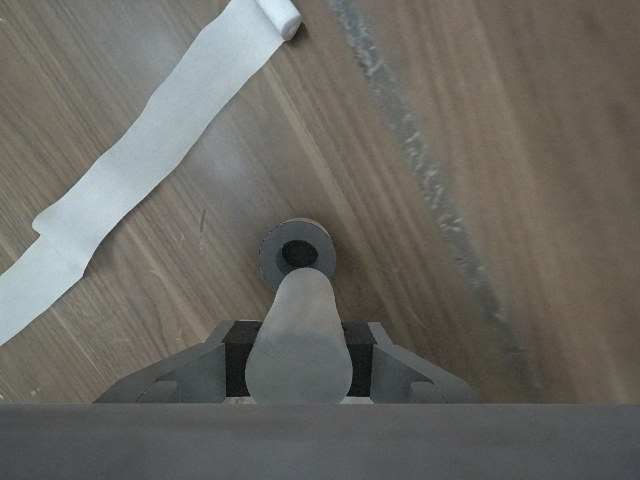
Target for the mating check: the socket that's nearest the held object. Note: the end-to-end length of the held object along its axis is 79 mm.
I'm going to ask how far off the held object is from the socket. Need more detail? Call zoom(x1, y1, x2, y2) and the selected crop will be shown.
zoom(170, 160, 460, 450)
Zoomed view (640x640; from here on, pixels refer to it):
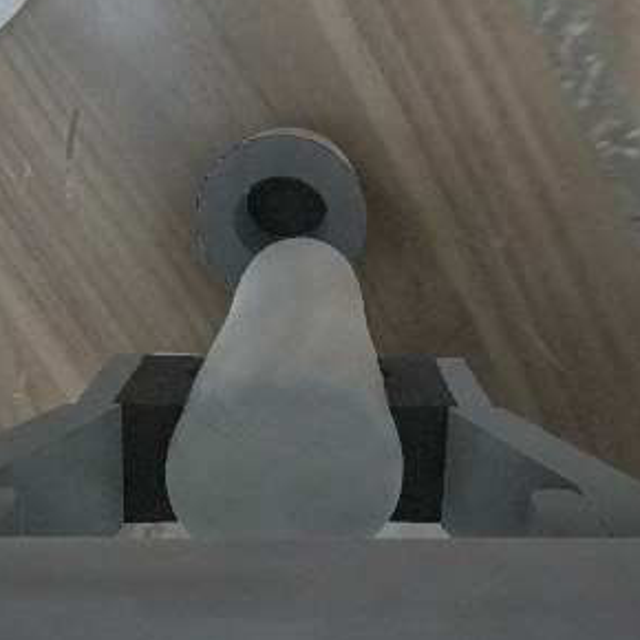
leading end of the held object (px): (300, 287)
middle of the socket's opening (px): (281, 220)
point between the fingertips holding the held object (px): (291, 391)
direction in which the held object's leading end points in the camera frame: [-0.03, -0.10, 0.99]
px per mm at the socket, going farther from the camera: 2.9
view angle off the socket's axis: 14°
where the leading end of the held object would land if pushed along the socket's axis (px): (304, 252)
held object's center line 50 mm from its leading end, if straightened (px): (289, 382)

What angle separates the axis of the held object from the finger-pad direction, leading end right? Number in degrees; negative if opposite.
0

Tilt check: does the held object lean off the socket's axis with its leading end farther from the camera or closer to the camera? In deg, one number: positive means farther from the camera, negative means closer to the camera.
3

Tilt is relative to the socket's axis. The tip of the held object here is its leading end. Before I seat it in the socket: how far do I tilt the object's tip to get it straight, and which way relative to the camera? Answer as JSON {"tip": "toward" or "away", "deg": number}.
{"tip": "toward", "deg": 3}

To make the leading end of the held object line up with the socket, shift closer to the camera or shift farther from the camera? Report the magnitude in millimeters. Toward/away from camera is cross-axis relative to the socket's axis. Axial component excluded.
closer, 9.5 mm

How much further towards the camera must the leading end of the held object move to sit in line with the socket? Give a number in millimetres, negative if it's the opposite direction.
9.5
